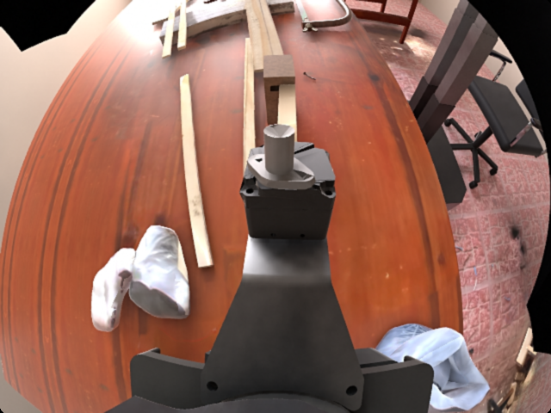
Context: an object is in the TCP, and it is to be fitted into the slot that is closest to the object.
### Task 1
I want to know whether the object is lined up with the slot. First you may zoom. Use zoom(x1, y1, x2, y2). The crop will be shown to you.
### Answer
zoom(230, 40, 330, 140)
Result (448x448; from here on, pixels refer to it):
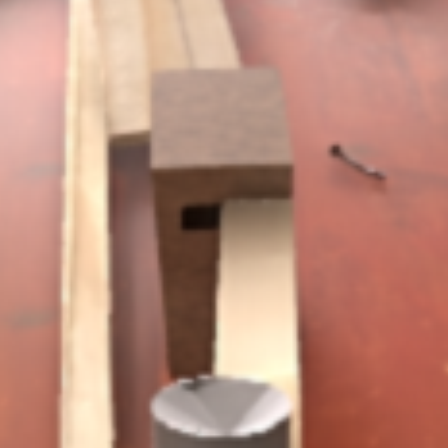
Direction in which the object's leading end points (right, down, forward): [0.03, -0.94, 0.34]
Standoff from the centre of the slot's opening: 0.03 cm
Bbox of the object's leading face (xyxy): [221, 197, 293, 217]
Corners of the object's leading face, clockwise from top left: [221, 198], [293, 197], [293, 217], [223, 217]
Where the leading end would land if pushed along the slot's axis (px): [257, 206]
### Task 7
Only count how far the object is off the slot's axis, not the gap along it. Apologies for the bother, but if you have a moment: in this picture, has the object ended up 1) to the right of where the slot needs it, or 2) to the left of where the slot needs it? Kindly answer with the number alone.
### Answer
1
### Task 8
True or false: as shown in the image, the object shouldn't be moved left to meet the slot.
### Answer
False
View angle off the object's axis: 41 degrees
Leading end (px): [257, 207]
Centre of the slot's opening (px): [219, 217]
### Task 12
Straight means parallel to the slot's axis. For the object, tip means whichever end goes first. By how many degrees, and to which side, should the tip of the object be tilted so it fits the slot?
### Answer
4° to the left
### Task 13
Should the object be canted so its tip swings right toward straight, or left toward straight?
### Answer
Left
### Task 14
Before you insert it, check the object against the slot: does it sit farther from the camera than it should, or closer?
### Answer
Closer
